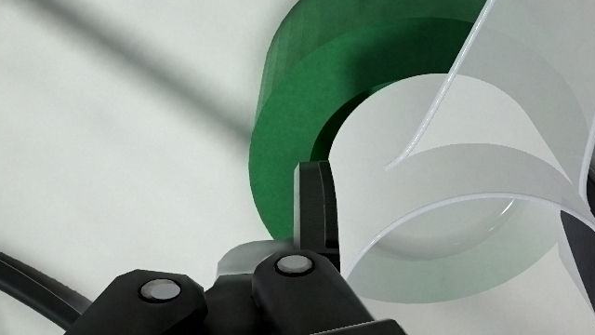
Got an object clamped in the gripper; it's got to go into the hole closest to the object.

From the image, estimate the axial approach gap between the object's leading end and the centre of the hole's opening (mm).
3.0 mm
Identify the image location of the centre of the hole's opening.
[417, 174]
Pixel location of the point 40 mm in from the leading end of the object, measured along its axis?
[470, 287]
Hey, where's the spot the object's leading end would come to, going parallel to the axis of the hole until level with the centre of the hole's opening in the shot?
[430, 155]
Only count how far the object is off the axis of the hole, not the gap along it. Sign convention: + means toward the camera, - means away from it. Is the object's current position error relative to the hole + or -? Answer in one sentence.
The error is +.
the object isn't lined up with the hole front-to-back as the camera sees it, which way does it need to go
back, away from the camera
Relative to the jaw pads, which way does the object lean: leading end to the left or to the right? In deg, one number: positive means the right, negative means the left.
0
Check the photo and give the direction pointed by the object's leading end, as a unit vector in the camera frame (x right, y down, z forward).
[-0.03, -0.42, 0.91]
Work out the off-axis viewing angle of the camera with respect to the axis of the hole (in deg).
34 degrees
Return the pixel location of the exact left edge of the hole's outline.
[310, 189]
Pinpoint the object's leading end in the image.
[431, 163]
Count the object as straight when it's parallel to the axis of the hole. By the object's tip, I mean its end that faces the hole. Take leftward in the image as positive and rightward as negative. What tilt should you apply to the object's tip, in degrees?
-4°
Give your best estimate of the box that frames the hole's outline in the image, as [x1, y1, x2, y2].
[308, 77, 528, 261]
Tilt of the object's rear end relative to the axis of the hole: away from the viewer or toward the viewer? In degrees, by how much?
Toward, 1 degree
